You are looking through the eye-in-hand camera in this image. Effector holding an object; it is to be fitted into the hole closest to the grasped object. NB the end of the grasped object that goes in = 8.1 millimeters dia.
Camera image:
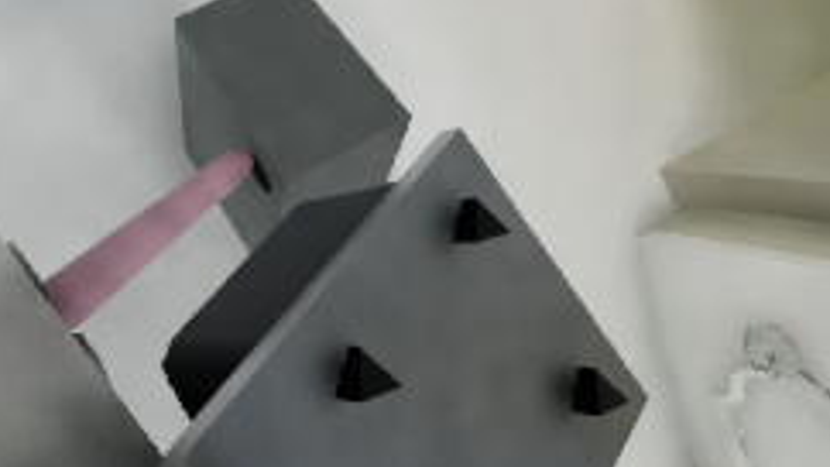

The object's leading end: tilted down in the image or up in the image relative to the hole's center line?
Up
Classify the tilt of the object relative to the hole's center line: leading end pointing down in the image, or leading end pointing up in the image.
Up
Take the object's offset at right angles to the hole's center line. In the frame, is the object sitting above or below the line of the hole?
Above
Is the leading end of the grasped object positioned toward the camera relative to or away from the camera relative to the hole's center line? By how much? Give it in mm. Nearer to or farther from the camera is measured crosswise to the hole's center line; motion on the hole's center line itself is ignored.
Can't tell exactly from this view: probably between 9.0 mm toward and 2.0 mm away. A closer look or another angle would help.
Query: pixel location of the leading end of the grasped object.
[248, 154]
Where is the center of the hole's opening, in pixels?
[258, 172]
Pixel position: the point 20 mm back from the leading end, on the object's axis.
[166, 219]
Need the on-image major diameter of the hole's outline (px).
46
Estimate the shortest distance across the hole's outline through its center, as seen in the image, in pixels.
12
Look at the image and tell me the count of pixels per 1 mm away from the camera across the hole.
1.4
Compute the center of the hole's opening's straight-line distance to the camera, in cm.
16.4 cm
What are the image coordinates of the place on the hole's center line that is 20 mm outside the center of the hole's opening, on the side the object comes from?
[167, 219]
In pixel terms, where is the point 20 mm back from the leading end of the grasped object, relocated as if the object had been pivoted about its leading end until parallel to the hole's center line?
[155, 201]
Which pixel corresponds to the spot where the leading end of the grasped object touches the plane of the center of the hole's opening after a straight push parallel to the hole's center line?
[253, 151]
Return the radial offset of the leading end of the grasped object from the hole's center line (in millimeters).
5.5
